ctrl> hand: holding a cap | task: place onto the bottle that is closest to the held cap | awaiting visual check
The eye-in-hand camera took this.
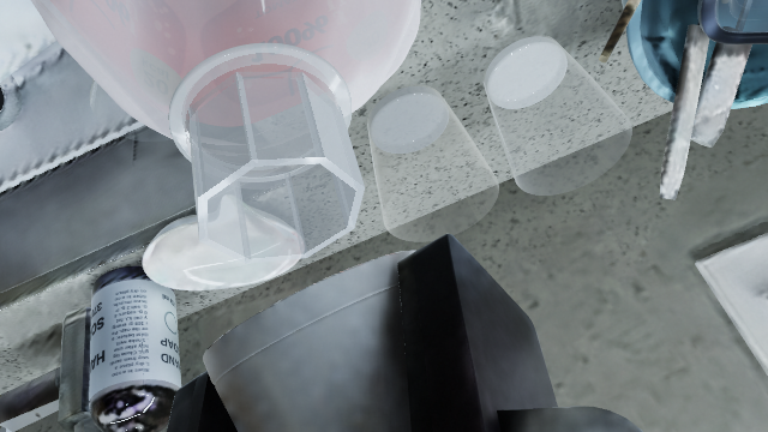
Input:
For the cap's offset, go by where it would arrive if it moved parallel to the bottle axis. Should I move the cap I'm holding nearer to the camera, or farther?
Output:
I should move it farther.

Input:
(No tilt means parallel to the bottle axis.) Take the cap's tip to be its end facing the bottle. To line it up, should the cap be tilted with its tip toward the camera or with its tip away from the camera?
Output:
Tilt it 20° with its tip away from the camera.

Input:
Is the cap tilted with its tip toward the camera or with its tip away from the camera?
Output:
It's tilted 20° with its tip toward the camera.

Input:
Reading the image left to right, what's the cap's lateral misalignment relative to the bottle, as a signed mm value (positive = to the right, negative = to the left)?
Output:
+2.2 mm

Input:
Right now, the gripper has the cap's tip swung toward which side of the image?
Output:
Left

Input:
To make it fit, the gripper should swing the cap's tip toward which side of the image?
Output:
Right

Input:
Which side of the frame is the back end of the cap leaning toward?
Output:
Right
